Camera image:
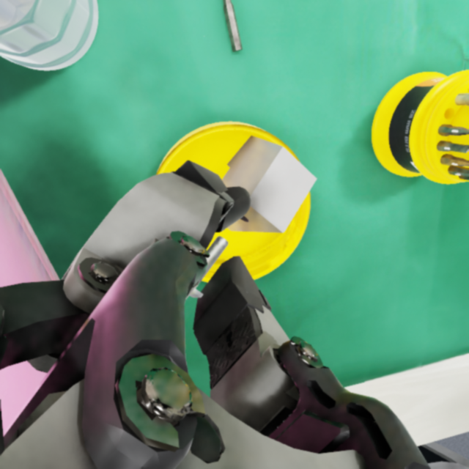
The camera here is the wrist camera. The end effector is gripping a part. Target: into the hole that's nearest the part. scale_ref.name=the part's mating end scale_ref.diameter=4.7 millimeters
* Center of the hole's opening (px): [241, 217]
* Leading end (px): [223, 239]
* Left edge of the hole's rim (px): [234, 212]
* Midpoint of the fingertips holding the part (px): [199, 259]
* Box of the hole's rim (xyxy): [234, 212, 248, 222]
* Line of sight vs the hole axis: 75 degrees
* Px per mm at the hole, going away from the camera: 0.7
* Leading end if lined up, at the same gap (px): [225, 242]
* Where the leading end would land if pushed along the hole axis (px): [241, 212]
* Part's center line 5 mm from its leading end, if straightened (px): [216, 250]
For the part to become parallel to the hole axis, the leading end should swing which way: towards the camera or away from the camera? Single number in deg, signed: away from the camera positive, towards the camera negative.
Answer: 1
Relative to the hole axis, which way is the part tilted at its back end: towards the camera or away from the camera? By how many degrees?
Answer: 1 degree away
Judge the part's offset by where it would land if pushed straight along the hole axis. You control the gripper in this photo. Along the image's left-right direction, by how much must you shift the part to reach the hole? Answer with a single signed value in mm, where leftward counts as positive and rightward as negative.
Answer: -1 mm
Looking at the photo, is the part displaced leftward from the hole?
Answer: Yes
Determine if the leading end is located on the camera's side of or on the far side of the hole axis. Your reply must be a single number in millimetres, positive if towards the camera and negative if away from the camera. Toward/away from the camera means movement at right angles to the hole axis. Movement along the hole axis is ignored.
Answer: 5
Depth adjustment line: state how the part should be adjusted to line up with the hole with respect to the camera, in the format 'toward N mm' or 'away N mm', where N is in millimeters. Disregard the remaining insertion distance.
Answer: away 5 mm
